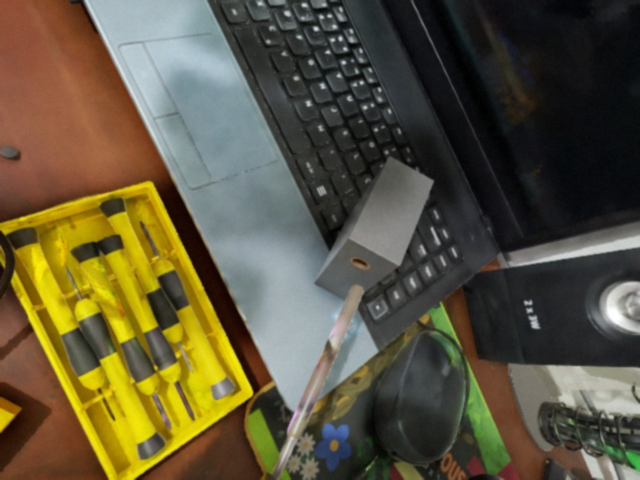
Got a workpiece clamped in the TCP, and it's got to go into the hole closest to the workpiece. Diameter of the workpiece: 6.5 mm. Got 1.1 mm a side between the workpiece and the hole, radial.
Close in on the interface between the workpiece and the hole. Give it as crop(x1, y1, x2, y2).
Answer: crop(310, 230, 410, 330)
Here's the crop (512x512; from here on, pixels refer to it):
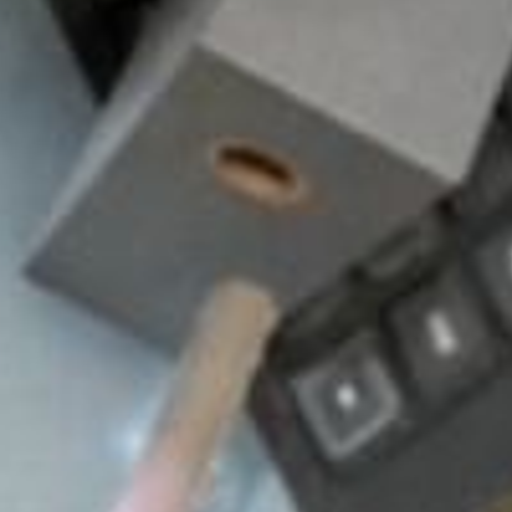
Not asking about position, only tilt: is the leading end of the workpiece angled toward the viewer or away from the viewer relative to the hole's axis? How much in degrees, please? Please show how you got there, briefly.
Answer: If it were straight, the workpiece would be seen about 67° from end-on
It's seen about 66° from end-on
Its back end leans 67 - 66 = 1° toward the viewer, so its leading end points away from the viewer
So: away, 1°
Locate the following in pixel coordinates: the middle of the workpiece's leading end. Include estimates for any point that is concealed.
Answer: (248, 293)
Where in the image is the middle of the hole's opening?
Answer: (256, 172)
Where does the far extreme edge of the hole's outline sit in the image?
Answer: (248, 189)
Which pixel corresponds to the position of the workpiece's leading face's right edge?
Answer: (279, 307)
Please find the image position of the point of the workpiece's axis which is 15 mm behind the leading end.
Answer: (189, 427)
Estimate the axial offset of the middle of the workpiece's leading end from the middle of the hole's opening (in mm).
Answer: 11.4 mm
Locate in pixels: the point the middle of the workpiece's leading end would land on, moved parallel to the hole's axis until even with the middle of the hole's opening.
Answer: (292, 196)
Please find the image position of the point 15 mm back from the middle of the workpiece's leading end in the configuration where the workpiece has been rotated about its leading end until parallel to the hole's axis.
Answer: (188, 428)
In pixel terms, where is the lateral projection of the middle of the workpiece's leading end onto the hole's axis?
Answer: (211, 268)
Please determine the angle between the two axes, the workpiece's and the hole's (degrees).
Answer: 1°
